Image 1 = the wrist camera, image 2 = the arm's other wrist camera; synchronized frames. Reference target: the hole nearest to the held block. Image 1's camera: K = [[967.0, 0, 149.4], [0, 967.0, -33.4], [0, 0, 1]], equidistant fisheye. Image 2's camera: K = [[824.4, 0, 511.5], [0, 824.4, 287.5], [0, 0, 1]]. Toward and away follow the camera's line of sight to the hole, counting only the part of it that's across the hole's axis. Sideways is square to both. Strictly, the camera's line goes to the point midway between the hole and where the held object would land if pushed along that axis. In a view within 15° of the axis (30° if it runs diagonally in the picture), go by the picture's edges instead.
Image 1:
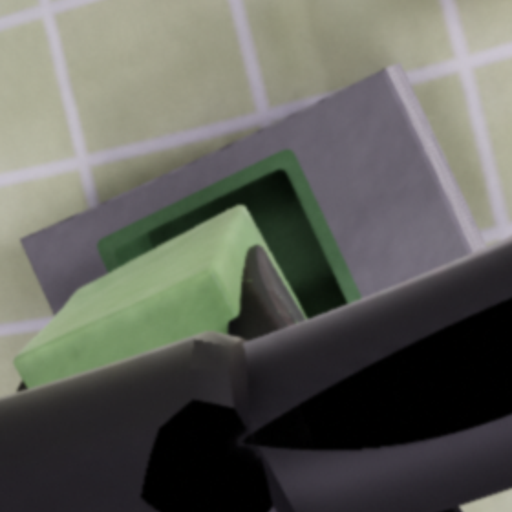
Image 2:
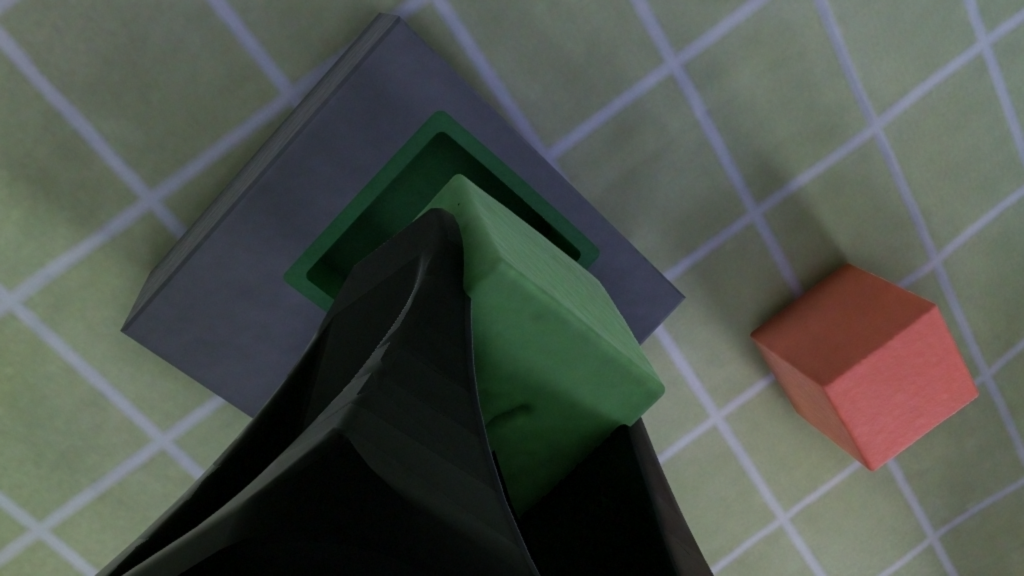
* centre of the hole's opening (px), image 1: (234, 298)
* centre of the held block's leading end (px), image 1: (202, 330)
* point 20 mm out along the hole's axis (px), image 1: (207, 326)
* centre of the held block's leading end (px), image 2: (468, 300)
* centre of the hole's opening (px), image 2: (448, 264)
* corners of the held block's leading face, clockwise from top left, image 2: (460, 164), (602, 284), (475, 416), (324, 317)
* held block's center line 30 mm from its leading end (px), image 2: (505, 392)
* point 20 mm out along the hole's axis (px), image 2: (468, 298)
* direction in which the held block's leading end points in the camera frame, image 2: [-0.22, -0.43, 0.87]
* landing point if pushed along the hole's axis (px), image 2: (447, 263)
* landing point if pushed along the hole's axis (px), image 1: (232, 299)
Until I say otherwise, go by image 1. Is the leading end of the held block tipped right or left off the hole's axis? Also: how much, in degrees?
left, 6°
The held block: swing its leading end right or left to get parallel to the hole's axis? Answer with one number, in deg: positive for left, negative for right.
-6
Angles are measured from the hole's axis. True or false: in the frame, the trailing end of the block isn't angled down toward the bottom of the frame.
False
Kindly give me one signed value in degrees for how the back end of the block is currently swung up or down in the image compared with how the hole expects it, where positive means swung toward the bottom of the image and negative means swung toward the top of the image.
+3°
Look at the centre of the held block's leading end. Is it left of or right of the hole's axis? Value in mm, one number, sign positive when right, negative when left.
-0.4
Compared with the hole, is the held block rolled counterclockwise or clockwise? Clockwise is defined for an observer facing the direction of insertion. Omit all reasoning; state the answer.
counterclockwise
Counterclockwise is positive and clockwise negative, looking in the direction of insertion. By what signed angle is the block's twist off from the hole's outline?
+2°
